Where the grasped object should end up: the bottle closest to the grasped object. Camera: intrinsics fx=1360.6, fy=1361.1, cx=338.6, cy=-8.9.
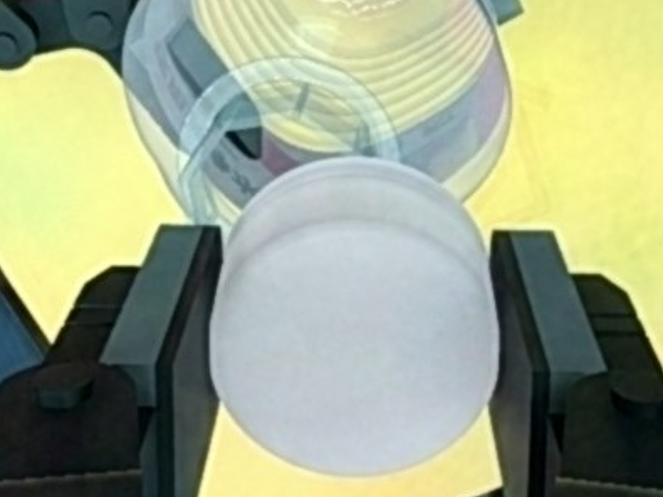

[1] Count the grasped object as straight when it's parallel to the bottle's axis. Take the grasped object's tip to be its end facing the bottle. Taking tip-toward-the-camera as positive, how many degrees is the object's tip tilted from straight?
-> 4.9 degrees
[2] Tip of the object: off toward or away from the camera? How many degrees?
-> Toward, 4.9°
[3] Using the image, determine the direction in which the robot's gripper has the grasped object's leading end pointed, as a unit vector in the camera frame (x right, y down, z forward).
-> [0.02, -0.31, 0.95]
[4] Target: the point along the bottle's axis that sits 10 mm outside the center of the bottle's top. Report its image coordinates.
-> (265, 234)
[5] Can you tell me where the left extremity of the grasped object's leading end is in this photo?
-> (223, 248)
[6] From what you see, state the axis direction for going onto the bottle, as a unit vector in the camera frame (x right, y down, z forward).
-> [0.08, -0.21, 0.98]
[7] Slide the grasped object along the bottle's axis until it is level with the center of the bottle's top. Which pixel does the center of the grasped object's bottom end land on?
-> (364, 227)
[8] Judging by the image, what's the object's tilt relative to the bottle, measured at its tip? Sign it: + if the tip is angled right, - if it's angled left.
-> -4.9°
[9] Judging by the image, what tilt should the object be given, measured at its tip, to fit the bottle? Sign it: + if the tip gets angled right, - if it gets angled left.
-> 4.9°
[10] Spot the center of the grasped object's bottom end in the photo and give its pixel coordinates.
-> (355, 278)
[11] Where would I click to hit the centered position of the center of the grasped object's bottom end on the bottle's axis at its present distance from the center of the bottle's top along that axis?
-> (258, 254)
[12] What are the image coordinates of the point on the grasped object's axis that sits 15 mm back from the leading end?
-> (353, 349)
